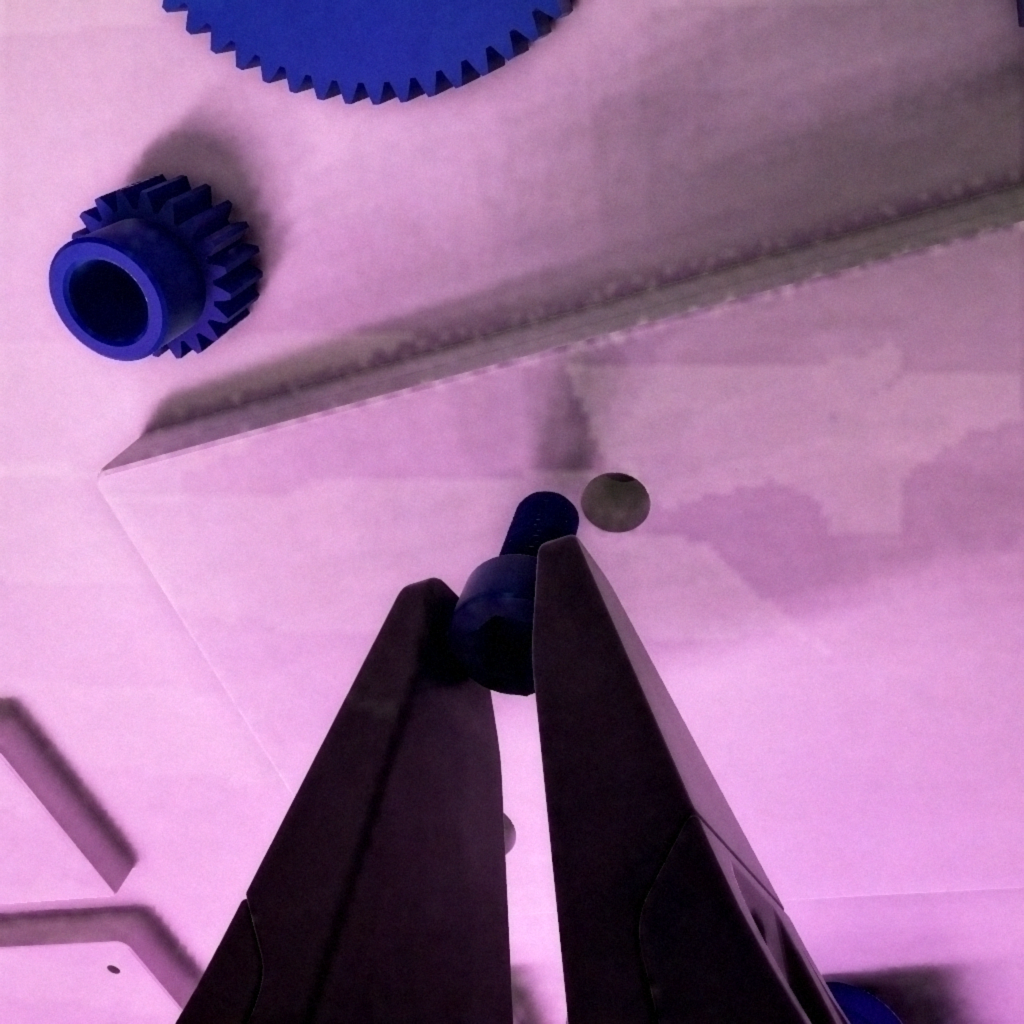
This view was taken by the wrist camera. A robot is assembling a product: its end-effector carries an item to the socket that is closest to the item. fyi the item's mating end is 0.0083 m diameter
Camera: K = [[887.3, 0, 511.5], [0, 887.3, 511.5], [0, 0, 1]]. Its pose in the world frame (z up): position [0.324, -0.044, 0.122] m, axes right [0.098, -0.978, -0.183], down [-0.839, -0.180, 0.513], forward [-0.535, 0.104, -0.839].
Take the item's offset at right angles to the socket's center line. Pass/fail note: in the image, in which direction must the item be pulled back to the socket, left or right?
Right
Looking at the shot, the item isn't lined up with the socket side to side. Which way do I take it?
Right
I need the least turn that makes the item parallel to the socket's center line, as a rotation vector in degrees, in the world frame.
[1, -4, 0]
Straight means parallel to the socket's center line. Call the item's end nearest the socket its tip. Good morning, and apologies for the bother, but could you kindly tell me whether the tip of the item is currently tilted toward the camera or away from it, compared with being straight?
Away
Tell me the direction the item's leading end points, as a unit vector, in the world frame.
[-0.07, -0.01, -1.00]
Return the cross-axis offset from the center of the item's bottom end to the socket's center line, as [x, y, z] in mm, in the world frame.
[0.8, -8.2, 0.0]
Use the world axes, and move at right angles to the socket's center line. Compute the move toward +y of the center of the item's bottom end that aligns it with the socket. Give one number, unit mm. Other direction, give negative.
-8.2
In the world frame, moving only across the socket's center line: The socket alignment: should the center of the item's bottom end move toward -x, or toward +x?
+x
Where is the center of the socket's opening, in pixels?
(615, 503)
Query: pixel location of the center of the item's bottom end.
(547, 518)
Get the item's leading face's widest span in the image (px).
64 px
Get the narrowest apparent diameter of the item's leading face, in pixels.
56 px
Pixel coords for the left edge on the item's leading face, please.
(516, 510)
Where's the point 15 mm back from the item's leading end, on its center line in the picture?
(527, 577)
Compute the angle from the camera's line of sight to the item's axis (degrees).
29 degrees
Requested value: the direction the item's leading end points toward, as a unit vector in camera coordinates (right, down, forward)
[0.19, -0.45, 0.87]
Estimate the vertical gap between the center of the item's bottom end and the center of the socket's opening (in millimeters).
5.3 mm
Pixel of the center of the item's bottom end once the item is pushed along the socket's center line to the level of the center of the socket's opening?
(553, 497)
